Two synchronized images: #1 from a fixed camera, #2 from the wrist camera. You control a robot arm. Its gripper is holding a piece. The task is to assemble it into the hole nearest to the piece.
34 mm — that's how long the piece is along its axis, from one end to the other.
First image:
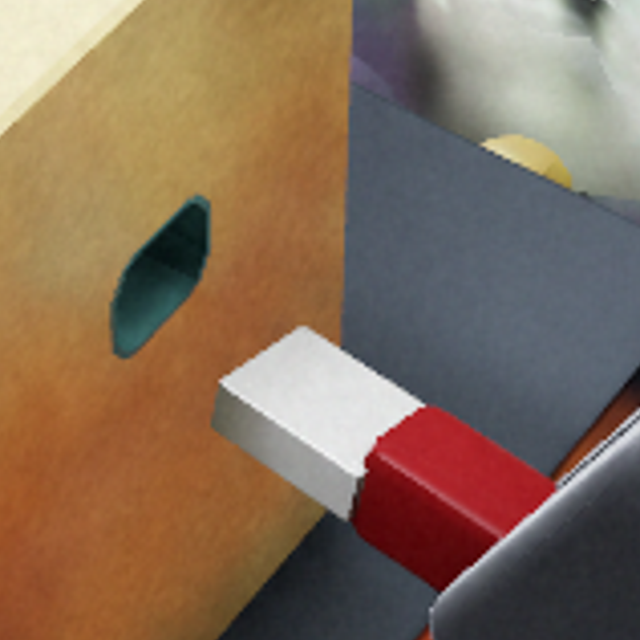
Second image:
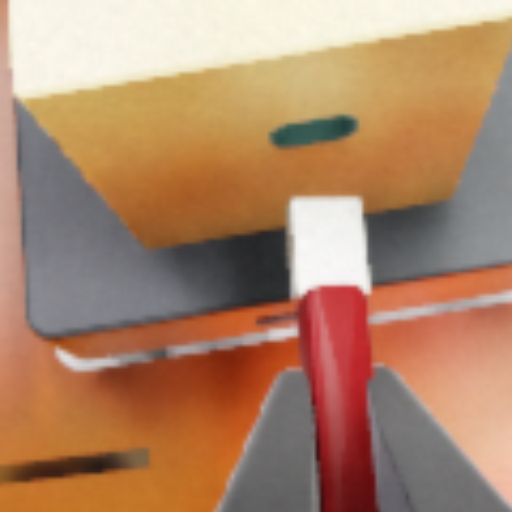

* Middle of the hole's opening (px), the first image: (161, 277)
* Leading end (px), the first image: (255, 375)
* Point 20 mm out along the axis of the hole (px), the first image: (450, 433)
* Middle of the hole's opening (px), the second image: (313, 132)
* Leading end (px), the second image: (323, 201)
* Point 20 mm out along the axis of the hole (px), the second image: (347, 315)
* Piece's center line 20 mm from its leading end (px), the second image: (338, 390)
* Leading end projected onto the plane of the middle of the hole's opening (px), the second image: (312, 143)
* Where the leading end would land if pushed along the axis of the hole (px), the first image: (160, 322)

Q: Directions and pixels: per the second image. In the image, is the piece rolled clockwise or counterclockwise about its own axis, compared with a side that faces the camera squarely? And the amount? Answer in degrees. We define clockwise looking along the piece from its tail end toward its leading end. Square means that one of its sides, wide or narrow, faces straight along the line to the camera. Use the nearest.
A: Can't tell exactly from this view: probably between 30° clockwise and 2° clockwise. I'd look again from closer, or from another side.

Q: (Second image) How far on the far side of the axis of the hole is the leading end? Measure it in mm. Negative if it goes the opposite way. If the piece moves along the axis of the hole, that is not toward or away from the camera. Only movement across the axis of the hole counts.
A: 4

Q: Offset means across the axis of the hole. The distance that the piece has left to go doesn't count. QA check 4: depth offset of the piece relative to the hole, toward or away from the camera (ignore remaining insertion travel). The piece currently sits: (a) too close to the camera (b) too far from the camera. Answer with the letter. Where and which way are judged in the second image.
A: b

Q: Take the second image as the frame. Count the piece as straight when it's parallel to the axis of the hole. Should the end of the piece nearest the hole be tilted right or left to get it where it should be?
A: left

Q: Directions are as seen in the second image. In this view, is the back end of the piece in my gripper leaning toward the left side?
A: Yes

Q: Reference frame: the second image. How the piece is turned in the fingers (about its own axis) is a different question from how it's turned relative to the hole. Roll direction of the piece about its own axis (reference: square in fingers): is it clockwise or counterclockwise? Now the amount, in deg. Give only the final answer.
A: 11° clockwise

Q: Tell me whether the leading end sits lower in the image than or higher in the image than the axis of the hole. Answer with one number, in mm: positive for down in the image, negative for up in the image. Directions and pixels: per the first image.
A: 2
